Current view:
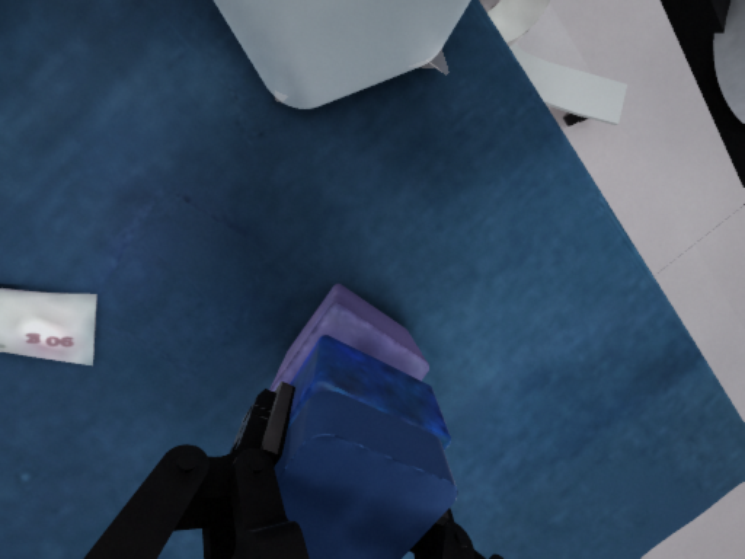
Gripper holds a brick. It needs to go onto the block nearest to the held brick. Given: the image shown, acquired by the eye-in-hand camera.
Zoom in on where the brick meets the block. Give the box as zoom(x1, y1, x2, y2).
zoom(140, 170, 520, 550)
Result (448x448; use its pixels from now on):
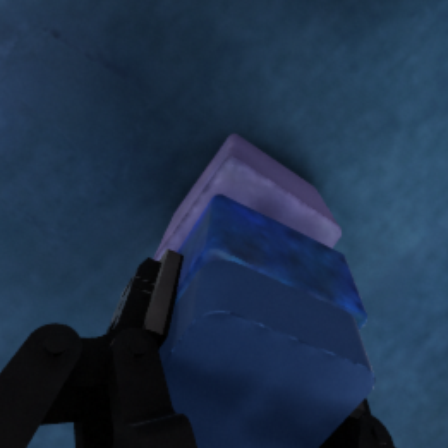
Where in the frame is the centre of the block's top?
[247, 253]
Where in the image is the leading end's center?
[245, 280]
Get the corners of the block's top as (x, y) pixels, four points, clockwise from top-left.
[229, 157], [343, 233], [263, 340], [148, 272]
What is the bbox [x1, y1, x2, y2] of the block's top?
[148, 157, 343, 340]
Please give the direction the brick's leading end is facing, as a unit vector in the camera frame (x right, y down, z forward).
[-0.08, -0.35, 0.94]
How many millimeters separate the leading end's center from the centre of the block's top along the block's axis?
24 mm
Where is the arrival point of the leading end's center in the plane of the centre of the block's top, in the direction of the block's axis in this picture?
[244, 253]
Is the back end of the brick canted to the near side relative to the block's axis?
no
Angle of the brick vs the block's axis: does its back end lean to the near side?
no
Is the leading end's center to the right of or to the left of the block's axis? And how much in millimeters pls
1 mm left
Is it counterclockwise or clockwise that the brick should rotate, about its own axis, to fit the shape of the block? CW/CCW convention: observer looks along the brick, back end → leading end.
clockwise
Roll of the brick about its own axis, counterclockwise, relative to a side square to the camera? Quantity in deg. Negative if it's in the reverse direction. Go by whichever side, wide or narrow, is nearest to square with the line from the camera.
-31
